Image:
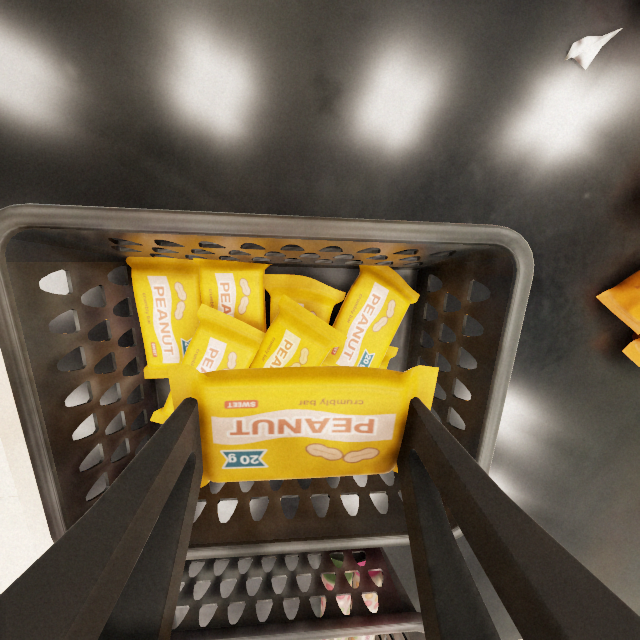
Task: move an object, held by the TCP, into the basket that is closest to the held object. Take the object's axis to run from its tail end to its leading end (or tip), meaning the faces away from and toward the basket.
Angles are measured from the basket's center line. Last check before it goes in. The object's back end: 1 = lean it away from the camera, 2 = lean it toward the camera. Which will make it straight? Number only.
2
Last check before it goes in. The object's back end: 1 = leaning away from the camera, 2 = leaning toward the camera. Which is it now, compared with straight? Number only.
1
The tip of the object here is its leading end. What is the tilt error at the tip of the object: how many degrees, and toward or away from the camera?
4.1° toward the camera
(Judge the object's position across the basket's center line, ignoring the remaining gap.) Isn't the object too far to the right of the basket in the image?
Yes
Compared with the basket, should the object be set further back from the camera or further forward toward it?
Further back
